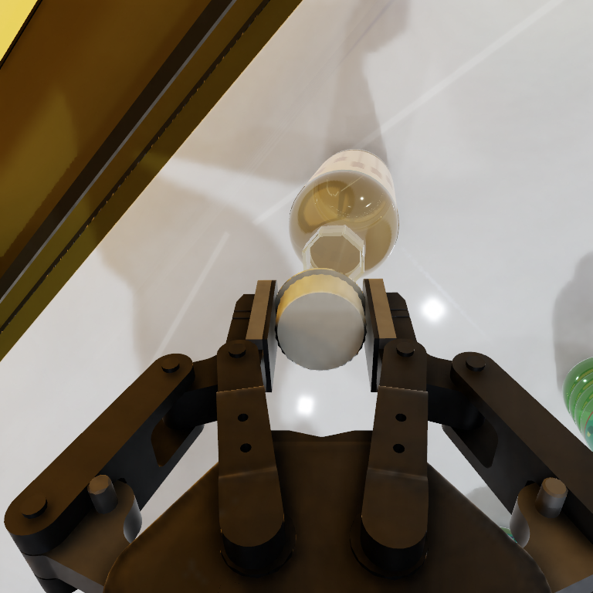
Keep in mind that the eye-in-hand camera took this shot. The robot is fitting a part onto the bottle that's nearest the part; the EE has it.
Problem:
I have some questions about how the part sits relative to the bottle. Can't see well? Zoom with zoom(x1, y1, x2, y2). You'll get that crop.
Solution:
zoom(220, 210, 390, 380)
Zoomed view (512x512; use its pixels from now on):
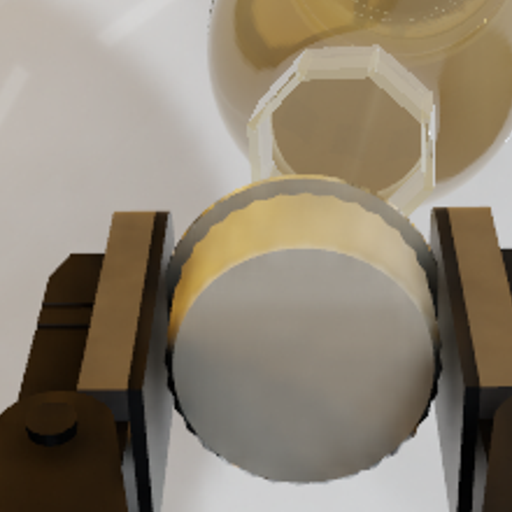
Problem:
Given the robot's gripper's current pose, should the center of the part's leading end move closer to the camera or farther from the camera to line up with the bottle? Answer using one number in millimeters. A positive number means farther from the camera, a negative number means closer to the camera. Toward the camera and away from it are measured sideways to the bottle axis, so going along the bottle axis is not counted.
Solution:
-8
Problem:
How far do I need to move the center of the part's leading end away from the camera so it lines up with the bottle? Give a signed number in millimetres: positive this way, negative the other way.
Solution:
-8
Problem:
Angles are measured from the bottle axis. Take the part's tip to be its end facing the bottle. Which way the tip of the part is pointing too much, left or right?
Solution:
It points too much to the left.
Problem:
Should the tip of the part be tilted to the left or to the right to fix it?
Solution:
The tip should be tilted to the right.
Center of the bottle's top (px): x=339, y=157
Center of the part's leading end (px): x=302, y=307
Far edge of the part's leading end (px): x=268, y=428
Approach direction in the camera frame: [0.15, -0.37, 0.92]
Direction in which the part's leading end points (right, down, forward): [0.04, -0.38, 0.92]
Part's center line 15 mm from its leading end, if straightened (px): x=287, y=362
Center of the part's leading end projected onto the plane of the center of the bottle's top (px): x=327, y=215
